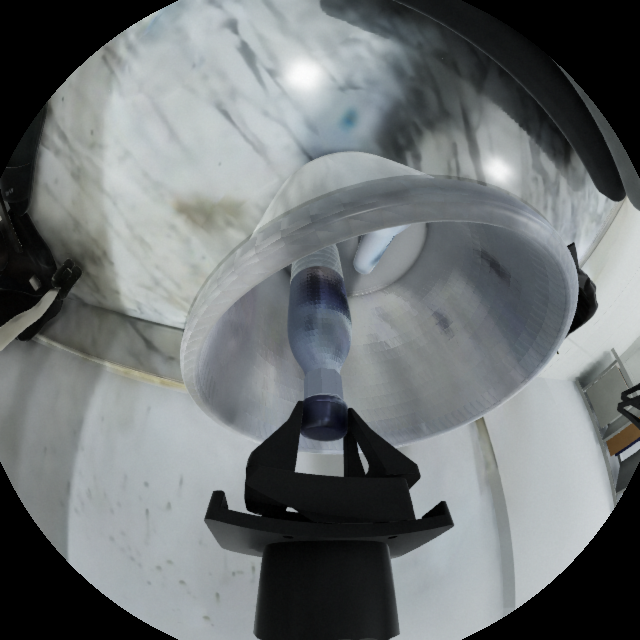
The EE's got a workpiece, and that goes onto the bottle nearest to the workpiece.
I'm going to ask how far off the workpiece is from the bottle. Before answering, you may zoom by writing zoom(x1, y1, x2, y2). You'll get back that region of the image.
zoom(270, 370, 370, 470)
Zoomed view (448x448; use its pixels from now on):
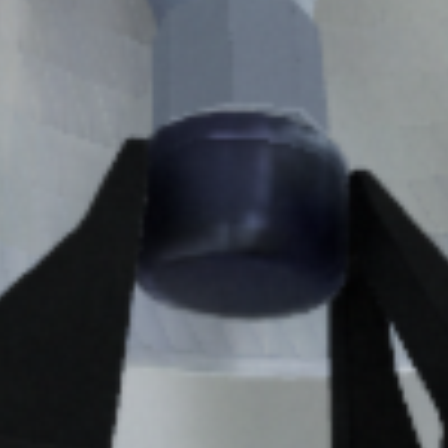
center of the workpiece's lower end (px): (243, 156)
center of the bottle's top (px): (241, 139)
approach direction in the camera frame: [-0.04, -0.72, 0.69]
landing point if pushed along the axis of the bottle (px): (242, 139)
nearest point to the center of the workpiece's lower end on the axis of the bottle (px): (242, 156)
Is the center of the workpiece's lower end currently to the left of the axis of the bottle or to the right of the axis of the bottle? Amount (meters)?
0.0002 m right
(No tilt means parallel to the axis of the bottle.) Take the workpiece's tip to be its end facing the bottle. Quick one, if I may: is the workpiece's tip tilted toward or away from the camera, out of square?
Away
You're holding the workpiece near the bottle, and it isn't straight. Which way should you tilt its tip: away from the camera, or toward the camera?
toward
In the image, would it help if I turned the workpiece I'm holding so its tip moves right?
No
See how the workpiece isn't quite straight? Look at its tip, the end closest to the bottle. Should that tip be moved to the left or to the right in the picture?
Left
